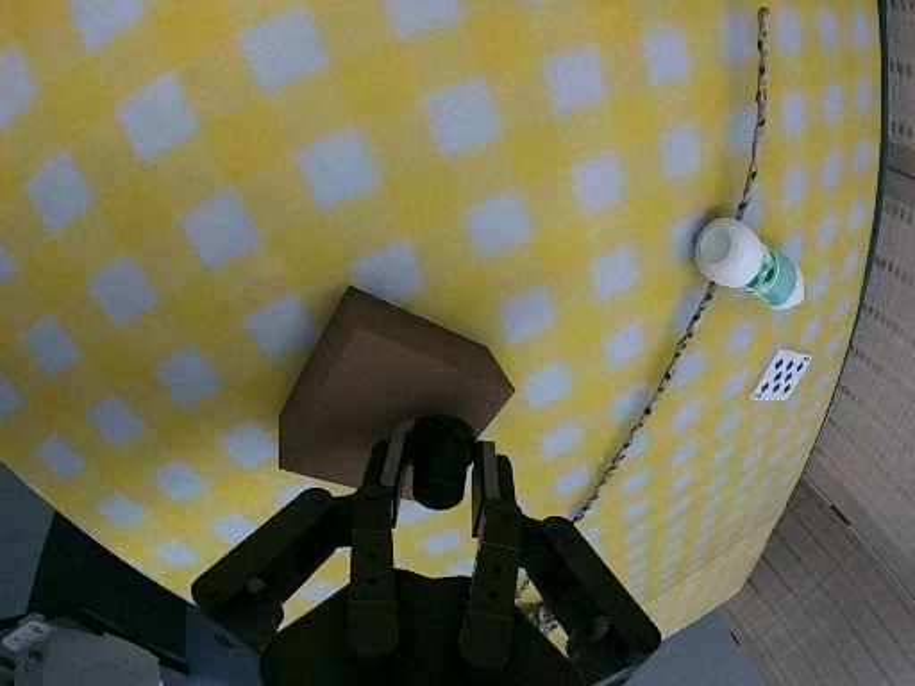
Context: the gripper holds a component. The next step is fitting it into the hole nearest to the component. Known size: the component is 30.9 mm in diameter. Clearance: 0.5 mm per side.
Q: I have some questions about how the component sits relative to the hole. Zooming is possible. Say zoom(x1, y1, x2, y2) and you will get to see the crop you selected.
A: zoom(330, 360, 550, 580)
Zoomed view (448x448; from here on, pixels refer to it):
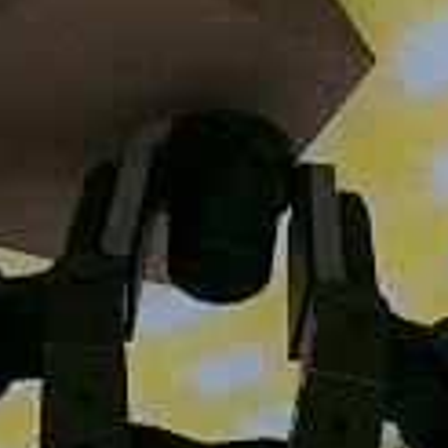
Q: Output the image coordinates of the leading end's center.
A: (228, 161)
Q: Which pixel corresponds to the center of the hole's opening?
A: (182, 165)
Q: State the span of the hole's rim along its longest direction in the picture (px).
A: 140 px
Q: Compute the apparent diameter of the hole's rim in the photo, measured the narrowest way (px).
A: 96 px
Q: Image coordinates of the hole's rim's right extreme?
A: (248, 142)
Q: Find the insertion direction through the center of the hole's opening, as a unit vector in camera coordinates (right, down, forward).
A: [-0.29, -0.52, 0.80]
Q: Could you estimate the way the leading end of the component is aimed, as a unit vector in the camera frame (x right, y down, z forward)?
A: [0.04, -0.51, 0.86]
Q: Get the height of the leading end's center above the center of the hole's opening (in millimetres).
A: 9.5 mm
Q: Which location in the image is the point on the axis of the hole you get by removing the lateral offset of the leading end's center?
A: (192, 195)
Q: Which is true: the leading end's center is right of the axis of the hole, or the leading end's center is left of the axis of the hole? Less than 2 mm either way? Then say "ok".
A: Right
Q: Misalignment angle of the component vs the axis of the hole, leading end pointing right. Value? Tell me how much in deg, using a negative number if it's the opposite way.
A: 18
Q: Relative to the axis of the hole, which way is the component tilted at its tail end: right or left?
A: Left
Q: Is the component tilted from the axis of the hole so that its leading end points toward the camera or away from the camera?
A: Away
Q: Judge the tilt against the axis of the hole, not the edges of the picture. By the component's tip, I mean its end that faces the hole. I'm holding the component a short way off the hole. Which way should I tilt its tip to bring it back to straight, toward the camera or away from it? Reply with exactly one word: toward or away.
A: toward
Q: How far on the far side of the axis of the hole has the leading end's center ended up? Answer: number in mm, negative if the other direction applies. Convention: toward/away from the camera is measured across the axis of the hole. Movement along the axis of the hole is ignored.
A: -6.4
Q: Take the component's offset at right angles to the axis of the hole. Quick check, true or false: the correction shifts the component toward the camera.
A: False
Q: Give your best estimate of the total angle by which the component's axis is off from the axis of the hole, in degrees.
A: 19 deg
